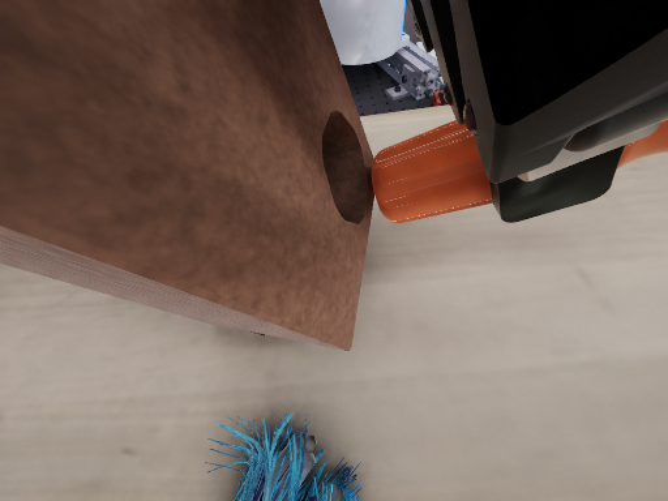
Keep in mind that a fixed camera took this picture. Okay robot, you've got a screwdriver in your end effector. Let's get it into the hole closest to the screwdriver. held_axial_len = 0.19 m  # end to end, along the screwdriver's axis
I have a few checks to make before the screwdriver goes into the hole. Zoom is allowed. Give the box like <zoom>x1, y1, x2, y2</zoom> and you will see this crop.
<zoom>250, 40, 520, 310</zoom>
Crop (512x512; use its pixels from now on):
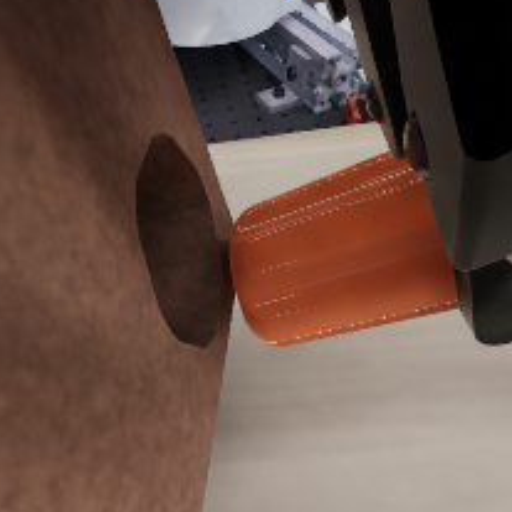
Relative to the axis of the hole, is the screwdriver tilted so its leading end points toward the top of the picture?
no
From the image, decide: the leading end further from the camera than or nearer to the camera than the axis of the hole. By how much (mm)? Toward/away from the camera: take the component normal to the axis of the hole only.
18.8 mm further
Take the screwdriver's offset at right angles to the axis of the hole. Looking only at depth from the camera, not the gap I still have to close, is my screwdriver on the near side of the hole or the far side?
It's on the far side.
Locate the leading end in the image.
(244, 286)
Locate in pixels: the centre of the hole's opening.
(188, 249)
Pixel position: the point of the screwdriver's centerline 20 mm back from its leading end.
(347, 255)
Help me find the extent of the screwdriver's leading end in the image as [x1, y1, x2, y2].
[223, 227, 262, 343]
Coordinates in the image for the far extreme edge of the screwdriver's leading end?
(255, 282)
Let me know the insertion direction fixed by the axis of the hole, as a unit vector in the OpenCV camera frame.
[-0.88, 0.04, 0.47]
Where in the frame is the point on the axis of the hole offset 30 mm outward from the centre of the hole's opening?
(389, 201)
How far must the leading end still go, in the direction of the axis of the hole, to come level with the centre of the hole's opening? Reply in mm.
3.9 mm
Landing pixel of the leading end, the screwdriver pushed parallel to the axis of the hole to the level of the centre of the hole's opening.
(227, 289)
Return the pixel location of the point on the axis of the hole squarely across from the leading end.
(209, 244)
